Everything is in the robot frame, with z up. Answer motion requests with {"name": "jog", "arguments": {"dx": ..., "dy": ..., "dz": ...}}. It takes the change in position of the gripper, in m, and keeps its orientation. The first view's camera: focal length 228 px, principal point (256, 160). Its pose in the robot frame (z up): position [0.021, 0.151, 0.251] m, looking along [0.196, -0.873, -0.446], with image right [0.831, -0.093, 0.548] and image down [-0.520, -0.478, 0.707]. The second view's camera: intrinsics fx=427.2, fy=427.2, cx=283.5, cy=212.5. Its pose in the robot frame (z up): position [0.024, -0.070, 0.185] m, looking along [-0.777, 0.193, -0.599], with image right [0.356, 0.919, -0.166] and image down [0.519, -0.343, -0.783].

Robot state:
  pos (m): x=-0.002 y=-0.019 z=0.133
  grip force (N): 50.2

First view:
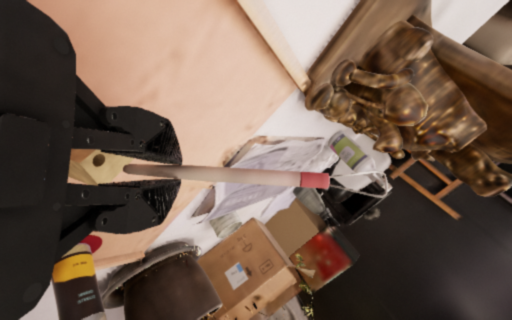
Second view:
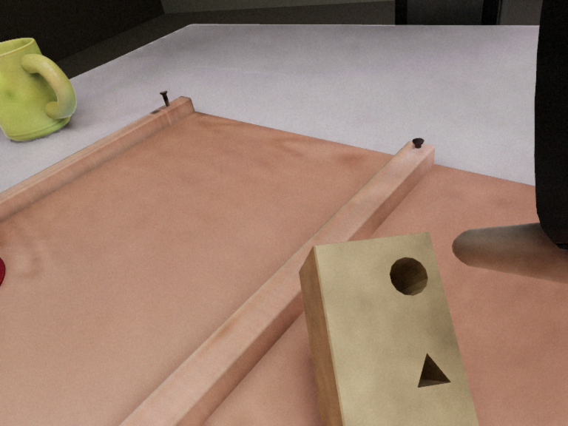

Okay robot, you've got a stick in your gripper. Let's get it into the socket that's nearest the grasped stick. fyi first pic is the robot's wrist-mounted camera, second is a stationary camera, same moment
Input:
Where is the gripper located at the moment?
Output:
x=-0.002 y=-0.019 z=0.133
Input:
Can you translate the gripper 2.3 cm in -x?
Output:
{"name": "jog", "arguments": {"dx": -0.023, "dy": 0.000, "dz": 0.000}}
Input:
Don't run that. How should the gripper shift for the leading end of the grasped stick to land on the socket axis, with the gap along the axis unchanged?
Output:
{"name": "jog", "arguments": {"dx": 0.000, "dy": -0.003, "dz": 0.000}}
